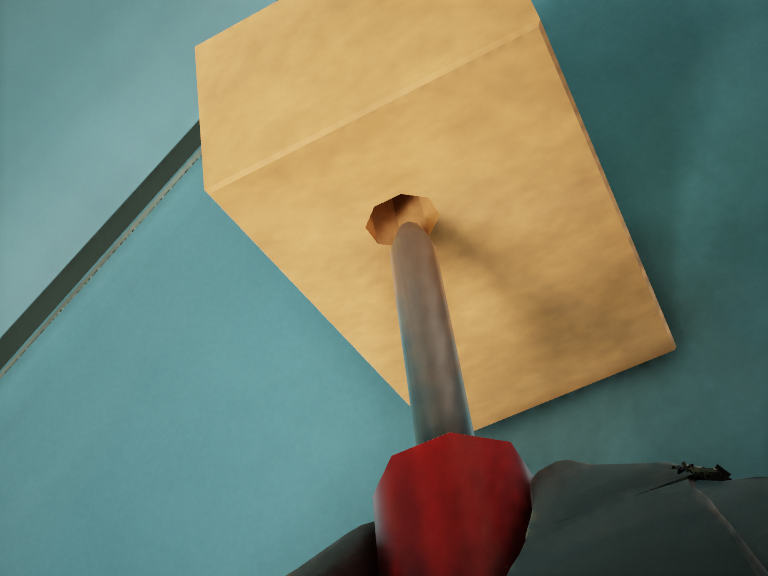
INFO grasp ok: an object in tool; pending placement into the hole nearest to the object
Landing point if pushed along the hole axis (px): (406, 220)
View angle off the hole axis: 46°
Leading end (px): (408, 229)

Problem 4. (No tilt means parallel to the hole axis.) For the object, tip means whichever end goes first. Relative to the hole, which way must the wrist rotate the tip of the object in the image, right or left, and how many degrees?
Left, 3 degrees
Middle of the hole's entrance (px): (402, 221)

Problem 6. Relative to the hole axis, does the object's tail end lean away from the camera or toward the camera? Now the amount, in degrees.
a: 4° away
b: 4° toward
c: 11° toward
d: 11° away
c

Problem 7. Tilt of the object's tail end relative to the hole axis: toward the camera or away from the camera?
Toward
